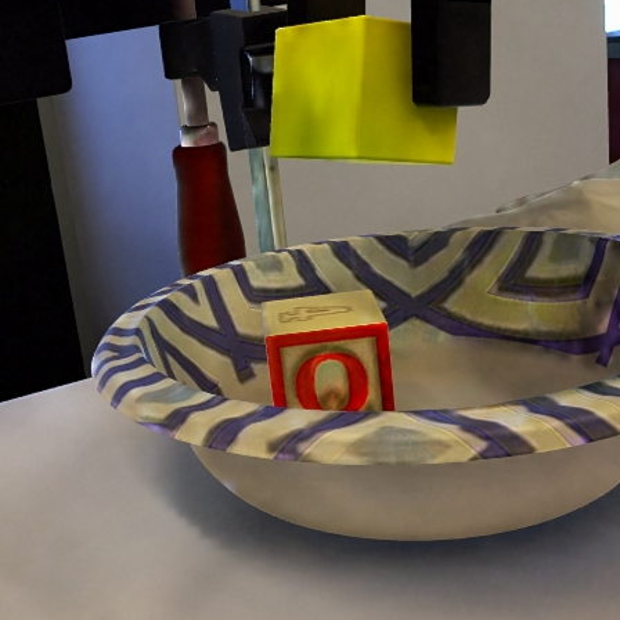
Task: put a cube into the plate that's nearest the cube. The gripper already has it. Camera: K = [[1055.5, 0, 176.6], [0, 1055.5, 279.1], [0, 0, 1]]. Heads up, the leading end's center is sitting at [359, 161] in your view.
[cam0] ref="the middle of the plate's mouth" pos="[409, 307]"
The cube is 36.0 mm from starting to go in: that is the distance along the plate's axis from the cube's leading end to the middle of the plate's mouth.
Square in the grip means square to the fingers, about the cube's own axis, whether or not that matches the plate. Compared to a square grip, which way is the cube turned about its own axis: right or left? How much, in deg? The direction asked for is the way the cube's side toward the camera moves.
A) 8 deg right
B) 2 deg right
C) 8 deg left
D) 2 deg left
C
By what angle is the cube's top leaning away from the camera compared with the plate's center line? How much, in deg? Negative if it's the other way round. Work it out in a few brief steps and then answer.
If it were straight, the cube would be seen about 80° from end-on
It's seen about 91° from end-on
Its top leans 91 - 80 = 11° away from the camera, so its leading end points toward the camera
Answer: 11
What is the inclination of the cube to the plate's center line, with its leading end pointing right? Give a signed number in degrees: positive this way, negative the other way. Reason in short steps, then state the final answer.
Leading end at [359, 161]
20 mm back along its center line: [365, 72]
If it were straight, that would be at [352, 72]
The difference has a component of 13.0 px right
At about 4.55 px/mm, that's 13.0 / 4.55 = 2.9 mm
Its top leans asin(2.9 / 20) = 8° that way, so its leading end points left
Answer: -8
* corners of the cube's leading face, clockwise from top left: [267, 157], [355, 159], [455, 165], [363, 163]
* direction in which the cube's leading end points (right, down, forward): [-0.04, 0.99, 0.10]
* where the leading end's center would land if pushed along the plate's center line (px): [373, 311]
